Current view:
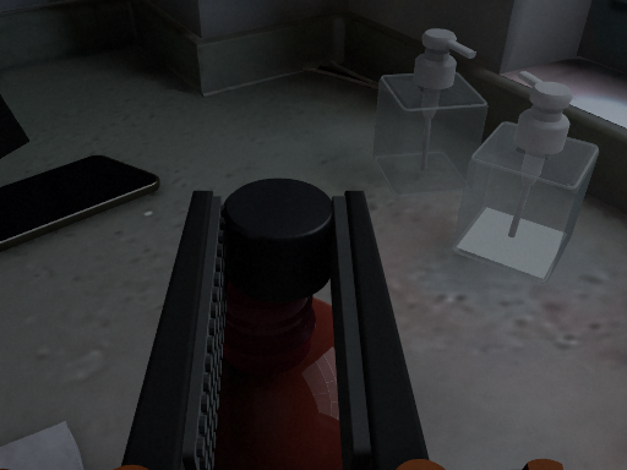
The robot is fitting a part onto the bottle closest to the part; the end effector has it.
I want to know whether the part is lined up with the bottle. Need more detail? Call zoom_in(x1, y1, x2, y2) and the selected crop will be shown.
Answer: zoom_in(190, 170, 390, 370)
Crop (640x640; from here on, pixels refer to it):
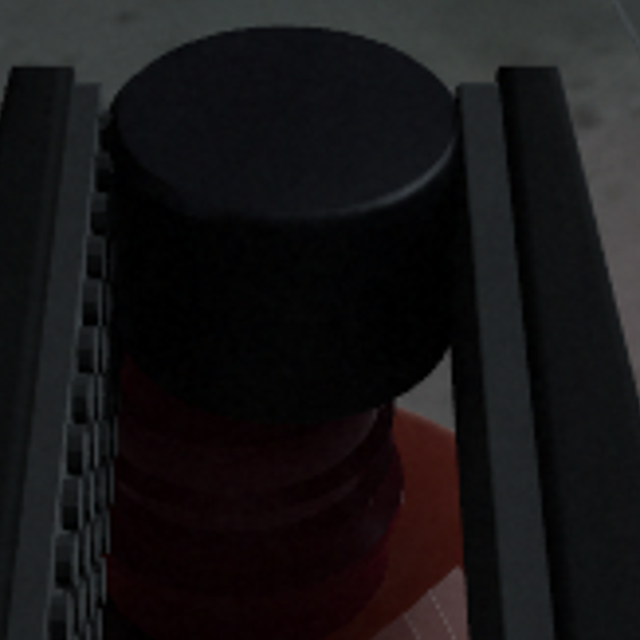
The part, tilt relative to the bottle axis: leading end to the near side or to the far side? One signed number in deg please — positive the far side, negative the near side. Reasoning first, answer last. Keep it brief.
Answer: Leading end at (287, 313)
10 mm back along its center line: (288, 208)
If it were straight, that would be at (285, 209)
The difference has a component of 0.6 px to the far side
At about 8.01 px/mm, that's 0.6 / 8.01 = 0.1 mm
Its rear end leans asin(0.1 / 10) = 1° that way, so its leading end points to the near side
Answer: -1
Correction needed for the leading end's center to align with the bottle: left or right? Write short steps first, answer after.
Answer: Leading end at (287, 313), bottle at (237, 354)
Gap along the axis ≈ 2.4 mm
Pushed straight on, it lands at (288, 337)
Its miss has a component of 51.4 px right
Scale that way ≈ 12.94 px/mm
Offset = 51.4 / 12.94 = 4.0 mm
Answer: Left
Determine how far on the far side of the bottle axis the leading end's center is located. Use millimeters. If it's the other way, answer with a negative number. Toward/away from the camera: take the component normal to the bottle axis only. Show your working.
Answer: Leading end at (287, 313), bottle at (237, 354)
Gap along the axis ≈ 2.4 mm
Pushed straight on, it lands at (288, 337)
Its miss has a component of 15.1 px to the far side
Scale that way ≈ 8.38 px/mm
Offset = 15.1 / 8.38 = 1.8 mm
Answer: +1.8
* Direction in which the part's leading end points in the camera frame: [-0.03, 0.81, 0.59]
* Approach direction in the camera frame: [-0.02, 0.80, 0.59]
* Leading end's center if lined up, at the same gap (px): (236, 330)
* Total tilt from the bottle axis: 1 deg
